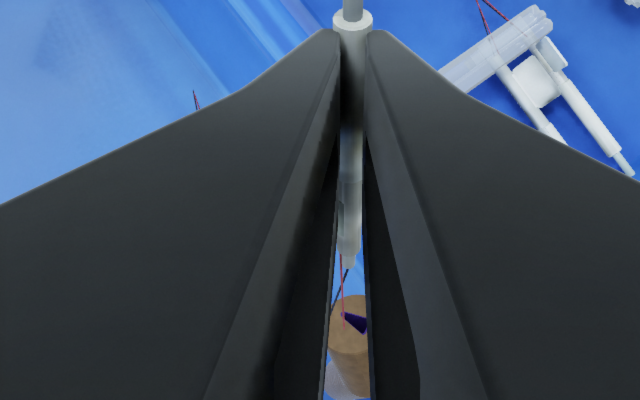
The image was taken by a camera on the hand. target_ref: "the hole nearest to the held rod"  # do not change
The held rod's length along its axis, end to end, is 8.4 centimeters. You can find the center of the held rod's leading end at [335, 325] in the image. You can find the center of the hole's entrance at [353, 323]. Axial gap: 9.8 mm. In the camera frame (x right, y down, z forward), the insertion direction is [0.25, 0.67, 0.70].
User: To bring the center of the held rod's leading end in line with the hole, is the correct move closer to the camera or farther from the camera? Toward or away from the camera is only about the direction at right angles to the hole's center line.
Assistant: farther

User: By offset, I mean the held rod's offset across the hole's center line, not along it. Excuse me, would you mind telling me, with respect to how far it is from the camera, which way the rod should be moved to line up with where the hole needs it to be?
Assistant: Farther from the camera

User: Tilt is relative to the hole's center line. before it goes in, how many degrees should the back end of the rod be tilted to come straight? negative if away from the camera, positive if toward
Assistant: -7°

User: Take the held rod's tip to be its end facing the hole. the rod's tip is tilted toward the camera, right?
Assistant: no

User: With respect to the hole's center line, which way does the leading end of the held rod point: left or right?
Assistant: left

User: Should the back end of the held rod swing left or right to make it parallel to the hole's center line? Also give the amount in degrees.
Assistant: 11 degrees left

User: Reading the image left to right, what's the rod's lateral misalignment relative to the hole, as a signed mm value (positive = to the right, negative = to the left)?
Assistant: -3.8 mm

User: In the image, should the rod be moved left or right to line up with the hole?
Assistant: Right

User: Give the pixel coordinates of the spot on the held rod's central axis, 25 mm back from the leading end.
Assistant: [335, 258]

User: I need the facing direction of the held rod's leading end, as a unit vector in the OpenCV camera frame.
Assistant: [0.02, 0.64, 0.77]

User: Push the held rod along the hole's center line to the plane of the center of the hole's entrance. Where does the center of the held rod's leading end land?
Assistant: [345, 349]

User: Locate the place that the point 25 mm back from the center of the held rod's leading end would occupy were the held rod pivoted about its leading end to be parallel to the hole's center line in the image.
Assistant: [305, 254]

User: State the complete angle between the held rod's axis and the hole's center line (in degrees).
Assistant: 14
